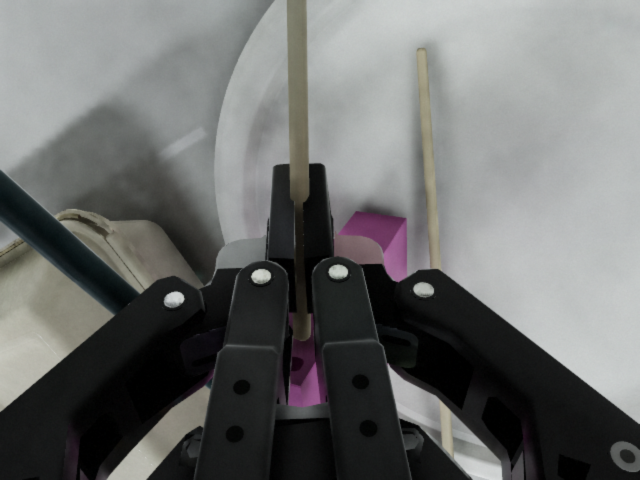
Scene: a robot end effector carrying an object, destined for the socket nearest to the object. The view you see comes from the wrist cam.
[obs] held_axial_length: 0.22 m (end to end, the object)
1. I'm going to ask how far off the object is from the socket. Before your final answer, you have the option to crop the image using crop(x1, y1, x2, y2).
crop(230, 260, 380, 410)
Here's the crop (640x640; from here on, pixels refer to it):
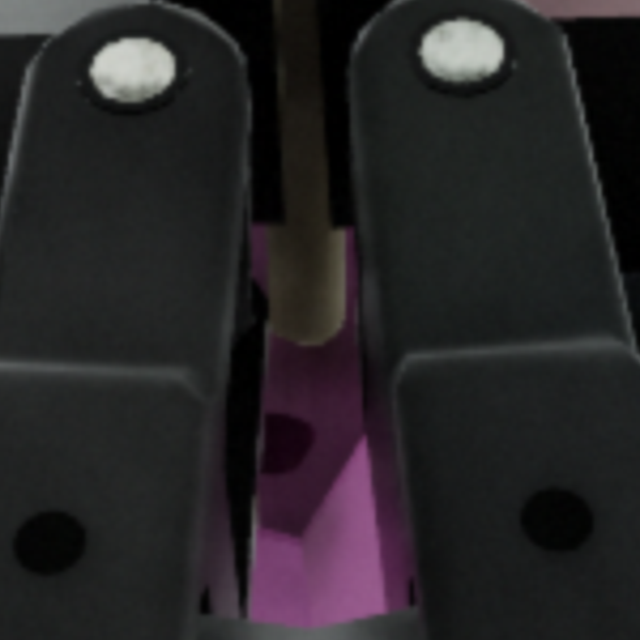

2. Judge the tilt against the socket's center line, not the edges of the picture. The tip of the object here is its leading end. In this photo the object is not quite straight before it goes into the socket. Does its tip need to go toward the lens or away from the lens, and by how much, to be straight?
Away from the lens, 10°

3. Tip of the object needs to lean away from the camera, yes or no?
Yes

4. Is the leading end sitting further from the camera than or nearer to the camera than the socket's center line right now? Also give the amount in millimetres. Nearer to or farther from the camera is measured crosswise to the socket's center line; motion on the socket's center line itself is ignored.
9 mm further

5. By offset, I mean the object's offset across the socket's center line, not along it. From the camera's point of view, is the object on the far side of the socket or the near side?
The far side
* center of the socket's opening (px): (270, 443)
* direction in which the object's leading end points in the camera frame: [0.00, 0.94, 0.35]
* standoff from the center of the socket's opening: 1 mm
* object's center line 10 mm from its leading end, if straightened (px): (291, 212)
